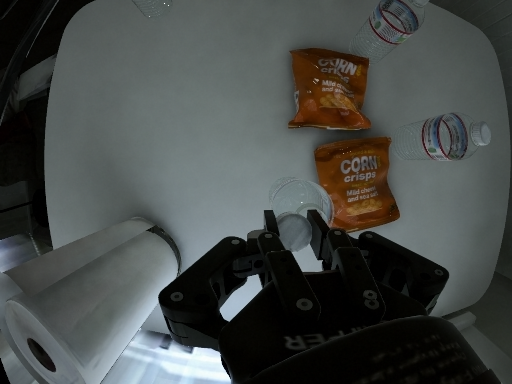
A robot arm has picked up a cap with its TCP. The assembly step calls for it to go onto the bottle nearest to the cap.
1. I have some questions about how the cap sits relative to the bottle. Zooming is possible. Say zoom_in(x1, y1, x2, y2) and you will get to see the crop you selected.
zoom_in(210, 130, 350, 270)
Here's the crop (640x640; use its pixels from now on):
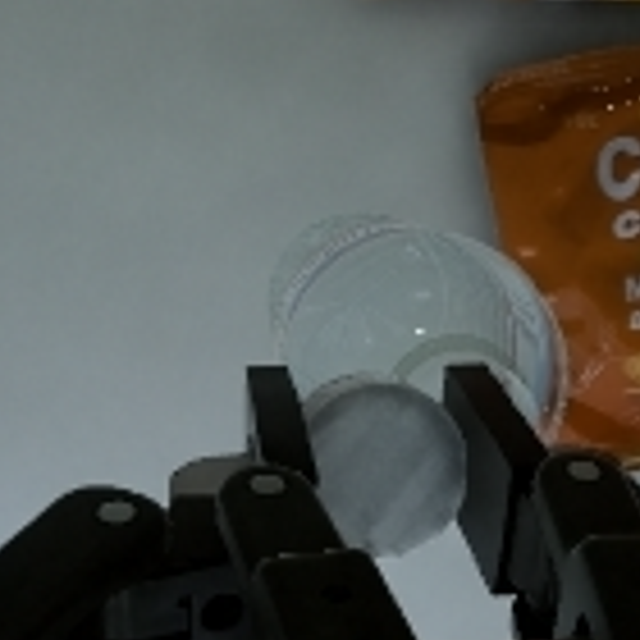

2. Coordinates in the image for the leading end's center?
(365, 457)

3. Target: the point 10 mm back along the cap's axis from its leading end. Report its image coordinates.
(376, 469)

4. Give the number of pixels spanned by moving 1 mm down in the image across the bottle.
5.2

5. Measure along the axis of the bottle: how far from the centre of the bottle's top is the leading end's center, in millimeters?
Hard to tell at this size: about 20 to 41 mm. A closer look would settle it.

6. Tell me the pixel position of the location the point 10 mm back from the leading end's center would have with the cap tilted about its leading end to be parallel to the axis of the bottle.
(372, 475)

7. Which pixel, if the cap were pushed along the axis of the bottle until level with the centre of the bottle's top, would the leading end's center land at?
(349, 421)

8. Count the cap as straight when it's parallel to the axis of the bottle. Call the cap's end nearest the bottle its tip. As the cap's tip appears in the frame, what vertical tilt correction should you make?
Tip tilted up

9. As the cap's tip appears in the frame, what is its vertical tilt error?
Tip tilted down

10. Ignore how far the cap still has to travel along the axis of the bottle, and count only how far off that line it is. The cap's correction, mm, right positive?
20.6 mm

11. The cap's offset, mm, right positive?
-20.6 mm

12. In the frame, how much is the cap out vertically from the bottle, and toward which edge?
1.4 mm, toward the bottom edge

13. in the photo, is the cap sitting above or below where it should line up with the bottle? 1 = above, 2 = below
2
